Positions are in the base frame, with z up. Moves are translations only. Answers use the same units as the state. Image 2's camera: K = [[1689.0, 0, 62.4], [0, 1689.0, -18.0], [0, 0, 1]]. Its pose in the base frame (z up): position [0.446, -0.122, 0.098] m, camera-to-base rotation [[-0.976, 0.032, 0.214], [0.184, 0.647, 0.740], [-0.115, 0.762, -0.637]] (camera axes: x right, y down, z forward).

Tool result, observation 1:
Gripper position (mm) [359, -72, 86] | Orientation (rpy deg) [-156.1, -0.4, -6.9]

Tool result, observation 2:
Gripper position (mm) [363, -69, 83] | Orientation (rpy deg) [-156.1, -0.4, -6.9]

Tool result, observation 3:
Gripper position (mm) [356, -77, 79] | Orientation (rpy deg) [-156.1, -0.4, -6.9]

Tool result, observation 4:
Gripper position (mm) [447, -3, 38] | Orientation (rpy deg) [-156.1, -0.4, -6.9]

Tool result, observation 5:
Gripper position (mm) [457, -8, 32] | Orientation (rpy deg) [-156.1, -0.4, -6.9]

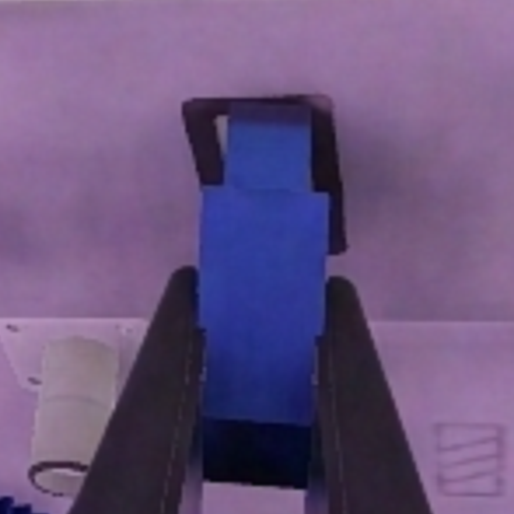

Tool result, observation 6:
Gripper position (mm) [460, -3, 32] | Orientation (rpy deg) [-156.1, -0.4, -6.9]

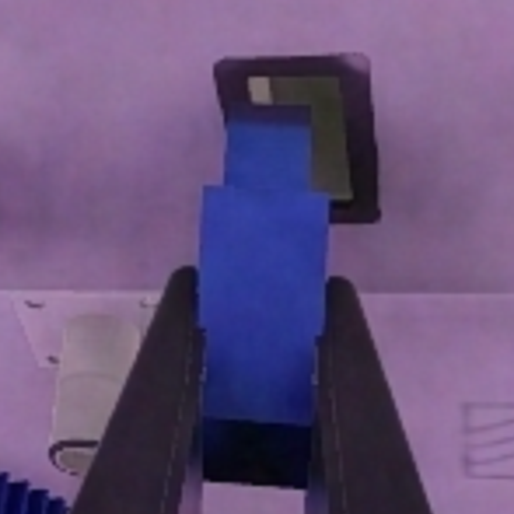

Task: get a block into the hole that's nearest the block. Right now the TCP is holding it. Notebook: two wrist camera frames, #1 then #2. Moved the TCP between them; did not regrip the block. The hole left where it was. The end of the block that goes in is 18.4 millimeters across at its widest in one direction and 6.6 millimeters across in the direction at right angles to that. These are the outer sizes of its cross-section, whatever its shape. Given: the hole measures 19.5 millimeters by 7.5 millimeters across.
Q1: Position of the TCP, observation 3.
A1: [356, -77, 79]
